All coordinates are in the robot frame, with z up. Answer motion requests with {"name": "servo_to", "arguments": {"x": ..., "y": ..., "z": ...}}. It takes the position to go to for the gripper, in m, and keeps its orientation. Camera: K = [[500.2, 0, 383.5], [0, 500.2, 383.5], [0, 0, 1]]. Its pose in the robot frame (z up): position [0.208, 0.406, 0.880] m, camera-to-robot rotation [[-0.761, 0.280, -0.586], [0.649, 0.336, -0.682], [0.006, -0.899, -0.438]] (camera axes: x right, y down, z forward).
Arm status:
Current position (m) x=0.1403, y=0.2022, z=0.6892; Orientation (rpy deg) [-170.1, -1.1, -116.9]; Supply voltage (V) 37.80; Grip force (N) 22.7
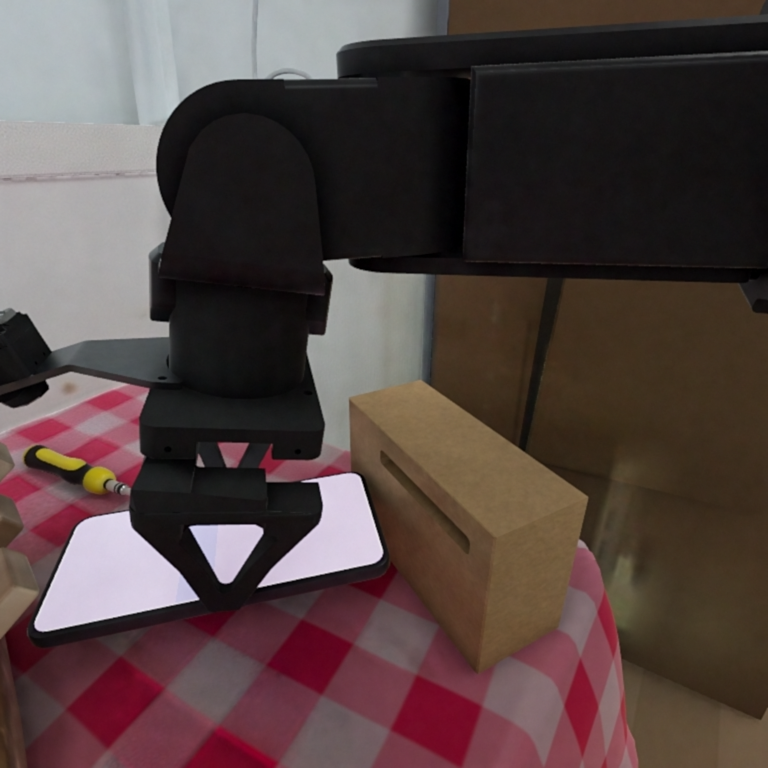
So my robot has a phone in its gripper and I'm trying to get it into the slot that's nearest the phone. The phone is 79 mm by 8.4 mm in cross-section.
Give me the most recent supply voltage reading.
37.80 V

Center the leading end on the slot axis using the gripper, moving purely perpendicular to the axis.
{"name": "servo_to", "arguments": {"x": 0.1459, "y": 0.2297, "z": 0.7193}}
